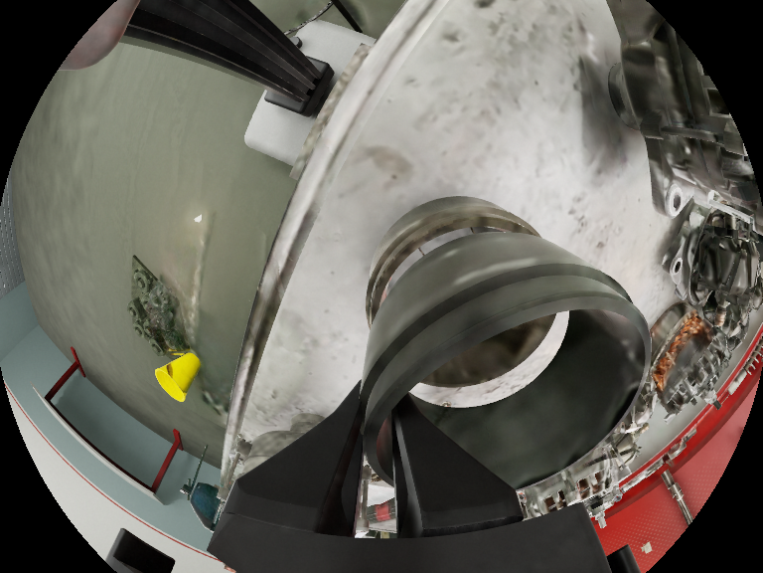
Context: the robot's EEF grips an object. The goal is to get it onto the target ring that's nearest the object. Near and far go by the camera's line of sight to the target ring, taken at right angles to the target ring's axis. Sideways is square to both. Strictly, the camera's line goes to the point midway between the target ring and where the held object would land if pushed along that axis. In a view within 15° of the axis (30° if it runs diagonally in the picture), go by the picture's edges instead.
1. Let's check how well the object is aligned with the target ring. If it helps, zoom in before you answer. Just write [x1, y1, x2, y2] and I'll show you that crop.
[260, 120, 630, 490]
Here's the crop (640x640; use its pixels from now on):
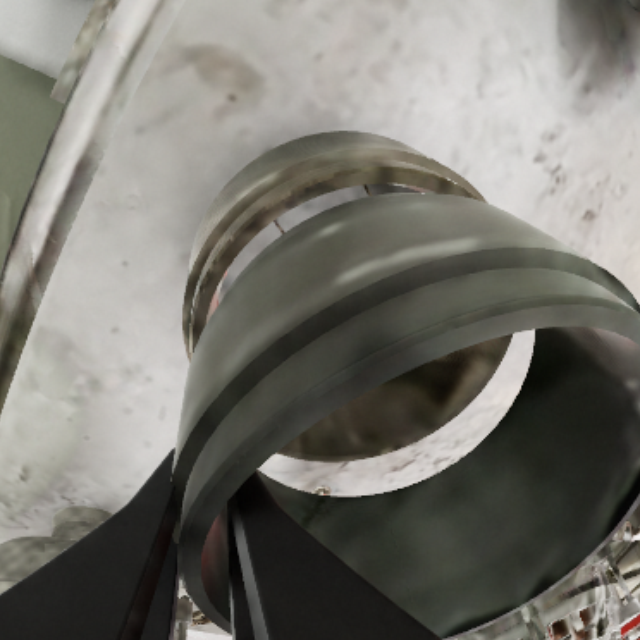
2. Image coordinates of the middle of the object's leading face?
(387, 380)
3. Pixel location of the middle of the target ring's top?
(368, 345)
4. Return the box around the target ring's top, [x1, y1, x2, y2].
[188, 167, 521, 463]
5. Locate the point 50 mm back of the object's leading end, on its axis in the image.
(442, 504)
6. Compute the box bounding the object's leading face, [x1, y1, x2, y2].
[198, 192, 545, 503]
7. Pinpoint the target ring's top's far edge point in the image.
(412, 446)
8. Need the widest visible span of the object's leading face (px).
363 px
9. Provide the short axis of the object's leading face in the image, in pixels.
291 px
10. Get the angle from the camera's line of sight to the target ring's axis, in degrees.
38.7°
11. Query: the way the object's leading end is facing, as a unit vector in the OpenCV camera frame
[0.04, -0.40, 0.91]
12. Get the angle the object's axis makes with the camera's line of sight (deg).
39.9°
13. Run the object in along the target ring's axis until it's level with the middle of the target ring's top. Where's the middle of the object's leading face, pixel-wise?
(378, 360)
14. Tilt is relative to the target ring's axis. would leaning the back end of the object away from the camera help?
yes
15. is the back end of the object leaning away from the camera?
no
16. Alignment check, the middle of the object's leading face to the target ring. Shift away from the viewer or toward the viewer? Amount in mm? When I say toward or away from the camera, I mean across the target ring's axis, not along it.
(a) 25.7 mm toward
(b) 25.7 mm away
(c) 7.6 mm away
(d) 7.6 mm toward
d
